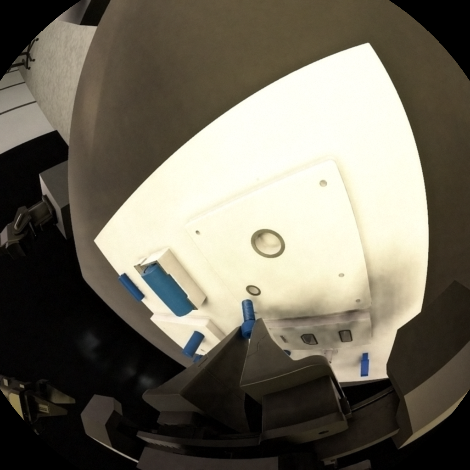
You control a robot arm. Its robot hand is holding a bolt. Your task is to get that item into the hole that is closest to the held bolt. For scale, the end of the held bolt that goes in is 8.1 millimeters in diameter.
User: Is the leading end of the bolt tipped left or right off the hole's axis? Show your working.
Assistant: Leading end at [247, 302]
20 mm back along its center line: [250, 324]
If it were straight, that would be at [237, 323]
The difference has a component of 12.2 px right
At about 1.44 px/mm, that's 12.2 / 1.44 = 8.5 mm
Its tail end leans asin(8.5 / 20) = 25° that way, so its leading end points left
Final answer: Left

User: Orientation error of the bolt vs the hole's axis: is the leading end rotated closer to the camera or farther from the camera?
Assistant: Farther

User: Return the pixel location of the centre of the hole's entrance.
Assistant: [253, 290]

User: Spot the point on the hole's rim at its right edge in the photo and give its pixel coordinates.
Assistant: [258, 292]

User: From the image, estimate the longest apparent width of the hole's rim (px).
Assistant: 11

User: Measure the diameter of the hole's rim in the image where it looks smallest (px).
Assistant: 7

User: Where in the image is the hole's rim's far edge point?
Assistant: [252, 293]

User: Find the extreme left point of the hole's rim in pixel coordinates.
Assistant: [248, 288]

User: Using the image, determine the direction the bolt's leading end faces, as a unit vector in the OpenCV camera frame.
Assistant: [-0.07, -0.51, 0.86]

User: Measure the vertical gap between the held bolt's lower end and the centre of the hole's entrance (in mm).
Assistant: 13.2

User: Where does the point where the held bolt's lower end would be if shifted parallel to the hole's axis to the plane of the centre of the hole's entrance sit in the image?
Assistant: [252, 290]

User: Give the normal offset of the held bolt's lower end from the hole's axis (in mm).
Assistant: 0.8
